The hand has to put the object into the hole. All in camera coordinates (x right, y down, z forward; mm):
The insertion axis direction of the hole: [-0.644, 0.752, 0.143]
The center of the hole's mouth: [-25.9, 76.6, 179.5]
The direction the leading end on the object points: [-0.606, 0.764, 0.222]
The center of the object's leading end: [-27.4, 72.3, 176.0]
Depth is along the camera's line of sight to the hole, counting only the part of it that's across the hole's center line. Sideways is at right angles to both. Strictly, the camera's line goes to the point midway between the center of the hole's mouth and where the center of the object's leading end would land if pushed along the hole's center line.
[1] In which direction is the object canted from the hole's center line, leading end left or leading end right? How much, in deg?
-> Right, 1°
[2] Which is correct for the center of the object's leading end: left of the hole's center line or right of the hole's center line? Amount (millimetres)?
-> Left, 3 mm
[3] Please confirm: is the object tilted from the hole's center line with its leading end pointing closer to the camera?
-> No
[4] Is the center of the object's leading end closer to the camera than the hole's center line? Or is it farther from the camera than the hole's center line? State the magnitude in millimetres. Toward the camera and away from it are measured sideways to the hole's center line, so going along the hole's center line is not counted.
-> Closer, 4 mm
